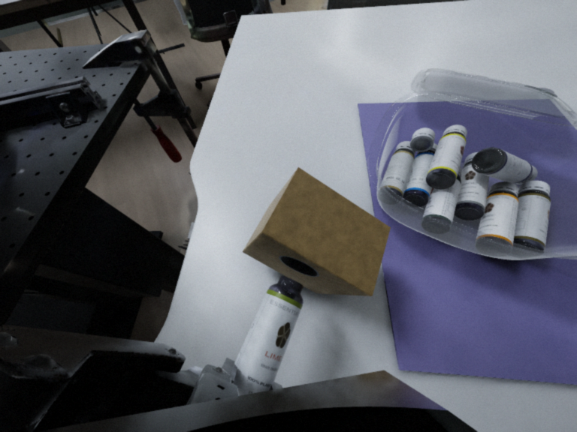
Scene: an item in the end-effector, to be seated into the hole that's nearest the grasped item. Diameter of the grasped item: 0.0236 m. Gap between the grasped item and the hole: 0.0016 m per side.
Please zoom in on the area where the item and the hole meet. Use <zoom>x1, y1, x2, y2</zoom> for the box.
<zoom>140, 182, 390, 432</zoom>
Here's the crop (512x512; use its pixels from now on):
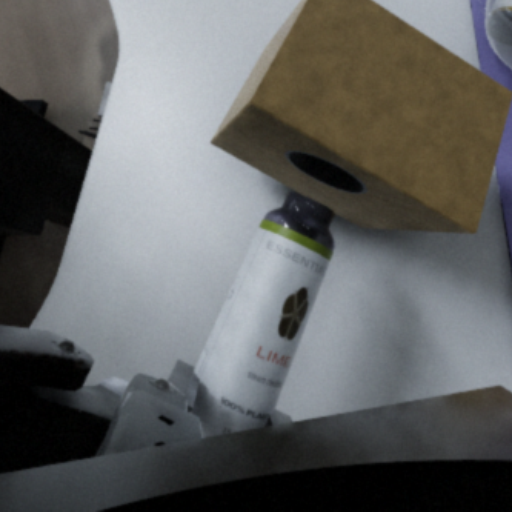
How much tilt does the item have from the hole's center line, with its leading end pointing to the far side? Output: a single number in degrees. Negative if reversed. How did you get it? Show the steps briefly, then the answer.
Leading end at (311, 203)
50 mm back along its center line: (238, 379)
If it were straight, that would be at (233, 378)
The difference has a component of 0.8 px to the far side
At about 0.75 px/mm, that's 0.8 / 0.75 = 1.1 mm
Its tail end leans asin(1.1 / 50) = 1° that way, so its leading end points to the near side
Answer: -1
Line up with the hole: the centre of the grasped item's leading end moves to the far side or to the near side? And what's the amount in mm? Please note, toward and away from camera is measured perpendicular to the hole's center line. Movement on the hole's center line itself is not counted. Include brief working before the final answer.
Leading end at (311, 203), hole at (325, 173)
Gap along the axis ≈ 11.2 mm
Pushed straight in, it lands at (325, 171)
Its miss has a component of 1.6 px to the near side
Scale that way ≈ 0.78 px/mm
Offset = 1.6 / 0.78 = 2.1 mm
Answer: 2.1 mm to the far side
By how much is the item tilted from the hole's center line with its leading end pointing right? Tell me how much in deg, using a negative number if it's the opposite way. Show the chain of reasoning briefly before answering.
Leading end at (311, 203)
50 mm back along its center line: (238, 379)
If it were straight, that would be at (233, 378)
The difference has a component of 4.6 px right
At about 3.8 px/mm, that's 4.6 / 3.8 = 1.2 mm
Its tail end leans asin(1.2 / 50) = 1° that way, so its leading end points left
Answer: -1
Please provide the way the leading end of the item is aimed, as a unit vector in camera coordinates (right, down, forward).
[0.40, -0.82, 0.41]
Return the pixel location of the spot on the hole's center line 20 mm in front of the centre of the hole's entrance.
(299, 231)
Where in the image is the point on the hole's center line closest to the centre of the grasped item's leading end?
(311, 204)
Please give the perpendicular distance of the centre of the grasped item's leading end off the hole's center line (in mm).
2.1
